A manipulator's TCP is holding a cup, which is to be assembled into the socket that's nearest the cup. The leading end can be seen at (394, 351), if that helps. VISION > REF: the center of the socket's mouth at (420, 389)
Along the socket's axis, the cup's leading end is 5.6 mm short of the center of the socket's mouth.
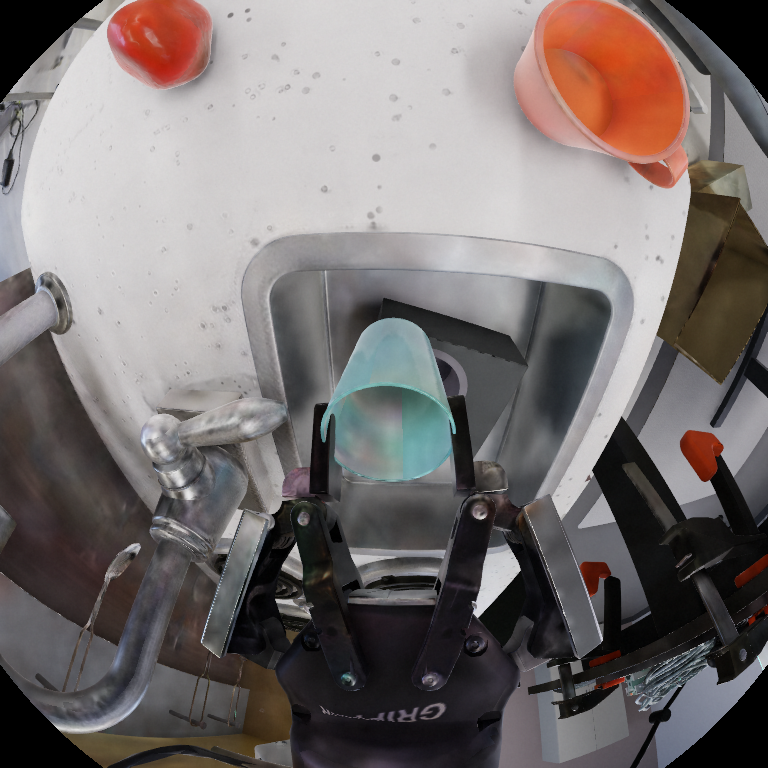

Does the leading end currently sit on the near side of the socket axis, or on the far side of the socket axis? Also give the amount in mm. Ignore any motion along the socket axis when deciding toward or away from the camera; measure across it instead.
Near side, 29 mm
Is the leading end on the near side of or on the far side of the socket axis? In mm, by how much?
Near side, 29 mm
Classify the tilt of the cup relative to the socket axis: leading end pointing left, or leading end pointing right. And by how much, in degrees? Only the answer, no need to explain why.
Right, 0.3°
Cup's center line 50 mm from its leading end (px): (391, 410)
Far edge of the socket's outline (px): (420, 419)
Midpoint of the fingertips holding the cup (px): (390, 400)
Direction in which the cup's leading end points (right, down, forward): [0.05, -0.55, 0.84]
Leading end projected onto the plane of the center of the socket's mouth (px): (394, 346)
